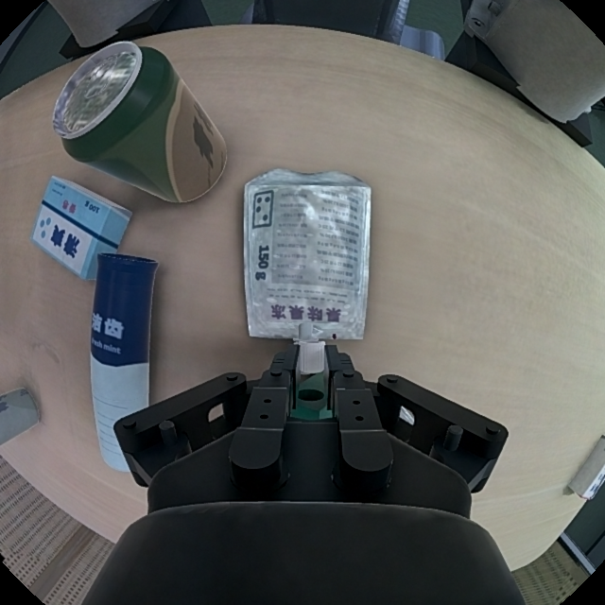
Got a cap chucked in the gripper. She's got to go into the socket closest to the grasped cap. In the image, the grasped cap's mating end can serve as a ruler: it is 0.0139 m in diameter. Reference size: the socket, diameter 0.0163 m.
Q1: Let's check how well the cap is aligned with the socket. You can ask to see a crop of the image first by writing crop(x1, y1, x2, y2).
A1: crop(270, 330, 370, 430)
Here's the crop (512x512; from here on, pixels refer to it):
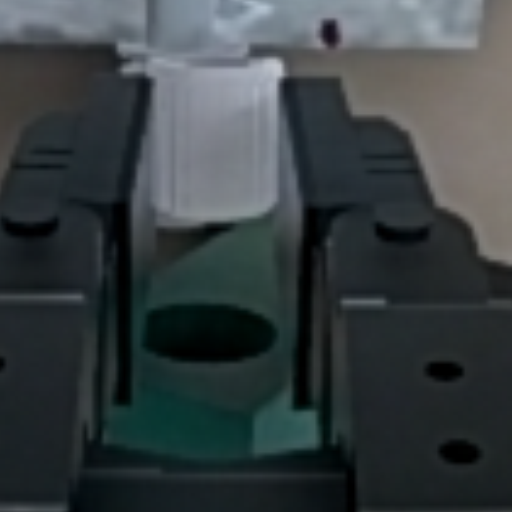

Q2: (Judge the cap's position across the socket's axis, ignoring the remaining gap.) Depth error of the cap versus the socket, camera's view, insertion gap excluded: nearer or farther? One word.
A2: farther

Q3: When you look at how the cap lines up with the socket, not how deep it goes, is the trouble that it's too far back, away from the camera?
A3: Yes

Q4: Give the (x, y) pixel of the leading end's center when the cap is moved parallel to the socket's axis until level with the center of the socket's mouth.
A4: [208, 318]

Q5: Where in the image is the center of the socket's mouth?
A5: [205, 331]

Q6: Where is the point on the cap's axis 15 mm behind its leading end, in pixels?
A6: [215, 79]

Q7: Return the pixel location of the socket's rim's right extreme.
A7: [279, 334]

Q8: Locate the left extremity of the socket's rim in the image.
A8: [131, 328]

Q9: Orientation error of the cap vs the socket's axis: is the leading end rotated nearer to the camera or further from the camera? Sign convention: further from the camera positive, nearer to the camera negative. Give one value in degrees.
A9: -9.6

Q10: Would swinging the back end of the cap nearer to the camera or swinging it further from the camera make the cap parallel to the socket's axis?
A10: nearer

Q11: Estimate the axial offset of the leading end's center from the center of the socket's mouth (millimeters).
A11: 13.5 mm

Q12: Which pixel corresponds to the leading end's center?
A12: [213, 211]

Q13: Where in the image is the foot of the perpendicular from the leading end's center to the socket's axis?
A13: [209, 222]

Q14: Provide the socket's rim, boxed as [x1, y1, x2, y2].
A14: [131, 301, 278, 364]

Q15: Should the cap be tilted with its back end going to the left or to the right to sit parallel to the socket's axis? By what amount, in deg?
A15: right, 1.3°
